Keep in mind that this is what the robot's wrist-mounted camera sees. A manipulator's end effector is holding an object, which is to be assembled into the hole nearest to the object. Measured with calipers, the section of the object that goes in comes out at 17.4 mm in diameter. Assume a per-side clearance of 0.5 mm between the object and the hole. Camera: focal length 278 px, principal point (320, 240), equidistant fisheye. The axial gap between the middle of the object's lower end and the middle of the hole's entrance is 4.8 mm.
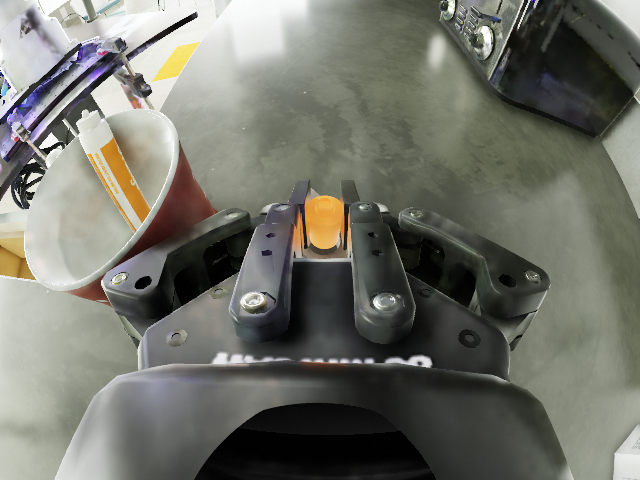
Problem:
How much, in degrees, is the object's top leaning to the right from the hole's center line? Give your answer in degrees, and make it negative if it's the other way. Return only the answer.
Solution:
-1
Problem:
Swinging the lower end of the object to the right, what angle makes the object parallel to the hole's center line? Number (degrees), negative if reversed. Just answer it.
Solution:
-1
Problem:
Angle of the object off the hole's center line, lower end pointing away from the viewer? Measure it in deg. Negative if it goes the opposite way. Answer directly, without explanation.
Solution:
-8
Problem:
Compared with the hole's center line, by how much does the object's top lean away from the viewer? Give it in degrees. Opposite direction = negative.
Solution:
8
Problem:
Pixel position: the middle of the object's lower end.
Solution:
(324, 236)
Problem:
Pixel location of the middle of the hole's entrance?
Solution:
(323, 239)
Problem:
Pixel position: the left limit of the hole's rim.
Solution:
(307, 238)
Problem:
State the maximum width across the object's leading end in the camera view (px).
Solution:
29 px
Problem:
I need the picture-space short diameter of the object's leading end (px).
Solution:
24 px
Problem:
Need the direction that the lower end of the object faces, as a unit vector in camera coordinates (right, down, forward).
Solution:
[-0.01, 0.53, 0.84]
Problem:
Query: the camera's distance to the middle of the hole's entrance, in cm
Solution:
15.4 cm
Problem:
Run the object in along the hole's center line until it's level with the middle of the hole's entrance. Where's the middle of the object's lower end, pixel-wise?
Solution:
(323, 240)
